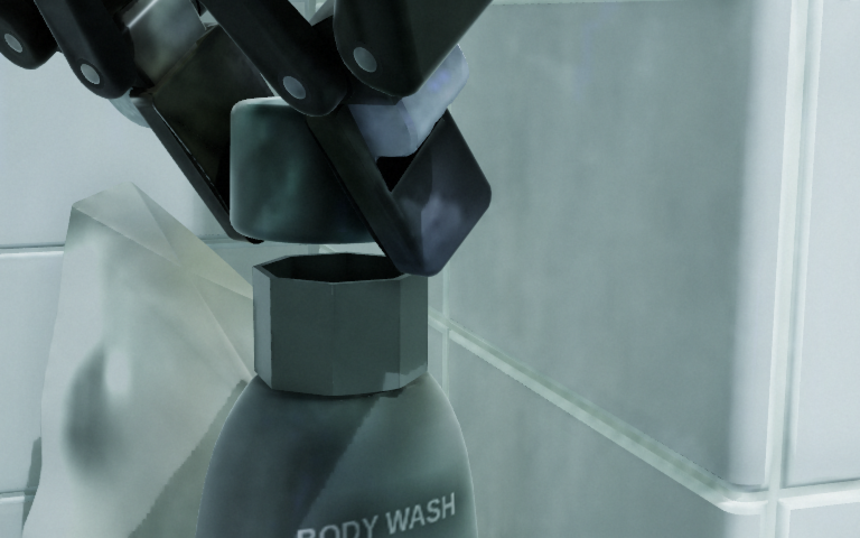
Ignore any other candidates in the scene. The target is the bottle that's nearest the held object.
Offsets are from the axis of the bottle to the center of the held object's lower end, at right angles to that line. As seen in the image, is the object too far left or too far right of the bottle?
Too far left
